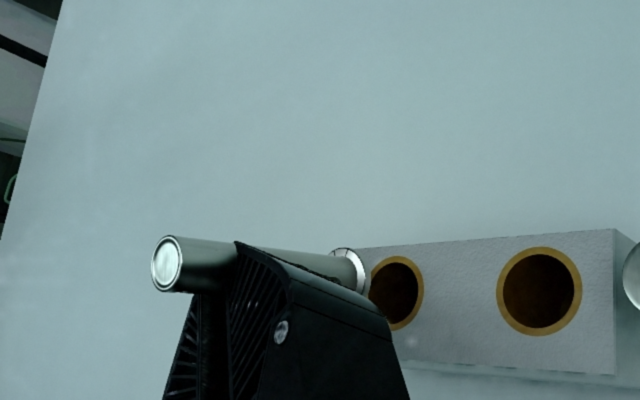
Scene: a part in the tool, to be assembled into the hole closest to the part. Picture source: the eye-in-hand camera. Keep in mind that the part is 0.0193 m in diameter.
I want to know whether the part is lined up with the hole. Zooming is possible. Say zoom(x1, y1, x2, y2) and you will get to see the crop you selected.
zoom(140, 30, 510, 400)
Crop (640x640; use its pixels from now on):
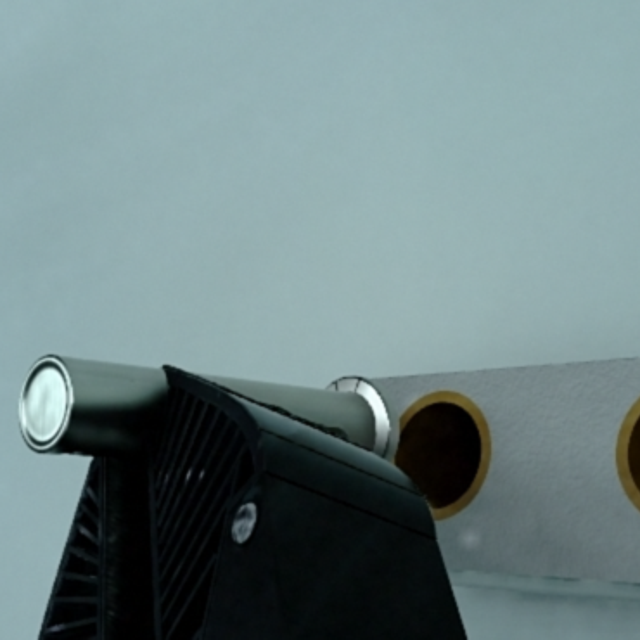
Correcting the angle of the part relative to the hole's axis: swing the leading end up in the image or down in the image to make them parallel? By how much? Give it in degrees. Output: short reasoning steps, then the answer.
Leading end at (358, 431)
50 mm back along its center line: (126, 411)
If it were straight, that would be at (133, 362)
The difference has a component of 48.4 px down in the image
At about 6.97 px/mm, that's 48.4 / 6.97 = 6.9 mm
Its back end leans asin(6.9 / 50) = 8° that way, so its leading end points up in the image
Answer: Down, 8 degrees
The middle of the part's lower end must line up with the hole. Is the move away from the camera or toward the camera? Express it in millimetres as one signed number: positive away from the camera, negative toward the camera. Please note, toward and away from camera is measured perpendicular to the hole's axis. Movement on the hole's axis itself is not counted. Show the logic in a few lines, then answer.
Leading end at (358, 431), hole at (436, 454)
Gap along the axis ≈ 23.0 mm
Pushed straight in, it lands at (437, 456)
Its miss has a component of 1.7 px toward the camera
Scale that way ≈ 4.14 px/mm
Offset = 1.7 / 4.14 = 0.4 mm
Answer: 0.4
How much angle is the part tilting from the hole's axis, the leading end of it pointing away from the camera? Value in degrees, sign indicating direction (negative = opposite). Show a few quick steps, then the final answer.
If it were straight, the part would be seen about 43° from end-on
It's seen about 42° from end-on
Its back end leans 43 - 42 = 1° toward the camera, so its leading end points away from the camera
Answer: 1
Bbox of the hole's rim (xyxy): [394, 401, 481, 509]
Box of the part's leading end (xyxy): [319, 377, 400, 487]
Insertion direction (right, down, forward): [0.68, 0.29, 0.67]
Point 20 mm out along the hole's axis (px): (368, 433)
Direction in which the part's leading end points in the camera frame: [0.70, 0.15, 0.70]
